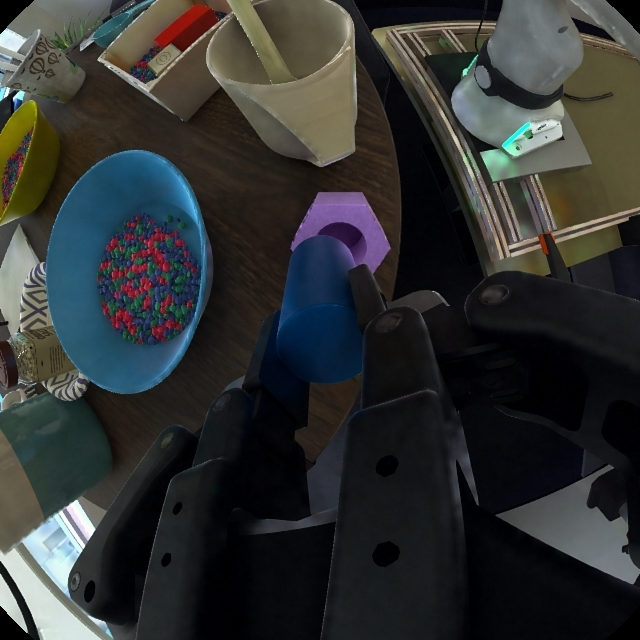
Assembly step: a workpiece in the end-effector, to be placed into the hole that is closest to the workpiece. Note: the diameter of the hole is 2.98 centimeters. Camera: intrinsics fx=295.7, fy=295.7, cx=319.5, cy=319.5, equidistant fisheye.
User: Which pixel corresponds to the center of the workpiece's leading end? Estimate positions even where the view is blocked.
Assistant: x=321, y=265
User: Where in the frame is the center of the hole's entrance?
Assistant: x=340, y=247
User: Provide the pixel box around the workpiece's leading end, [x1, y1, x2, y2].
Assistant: [289, 234, 353, 293]
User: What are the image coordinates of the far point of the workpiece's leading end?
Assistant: x=319, y=293
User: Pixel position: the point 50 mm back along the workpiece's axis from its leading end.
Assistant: x=326, y=329
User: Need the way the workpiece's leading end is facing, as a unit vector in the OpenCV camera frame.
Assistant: [-0.02, -0.55, 0.83]
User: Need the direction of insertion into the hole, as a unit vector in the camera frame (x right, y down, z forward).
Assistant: [0.07, -0.56, 0.82]
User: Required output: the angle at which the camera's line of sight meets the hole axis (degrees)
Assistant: 20.4°
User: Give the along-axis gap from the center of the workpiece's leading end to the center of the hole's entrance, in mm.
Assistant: 32.6 mm
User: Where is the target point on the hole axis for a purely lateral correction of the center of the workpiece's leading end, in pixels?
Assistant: x=339, y=272
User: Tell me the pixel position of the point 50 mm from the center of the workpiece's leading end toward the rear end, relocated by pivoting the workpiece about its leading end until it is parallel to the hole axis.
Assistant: x=311, y=331
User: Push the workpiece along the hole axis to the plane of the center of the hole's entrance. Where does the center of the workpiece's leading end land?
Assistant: x=325, y=241
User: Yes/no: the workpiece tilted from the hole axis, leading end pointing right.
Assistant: no
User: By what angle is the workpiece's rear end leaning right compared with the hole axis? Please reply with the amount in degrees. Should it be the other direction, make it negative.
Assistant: 5.3
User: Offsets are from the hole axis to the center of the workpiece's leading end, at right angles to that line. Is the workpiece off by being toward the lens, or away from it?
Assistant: Toward the lens, 2.7 mm.
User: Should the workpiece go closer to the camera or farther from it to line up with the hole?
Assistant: Farther
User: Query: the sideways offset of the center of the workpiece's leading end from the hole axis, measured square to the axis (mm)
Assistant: 8.7 mm
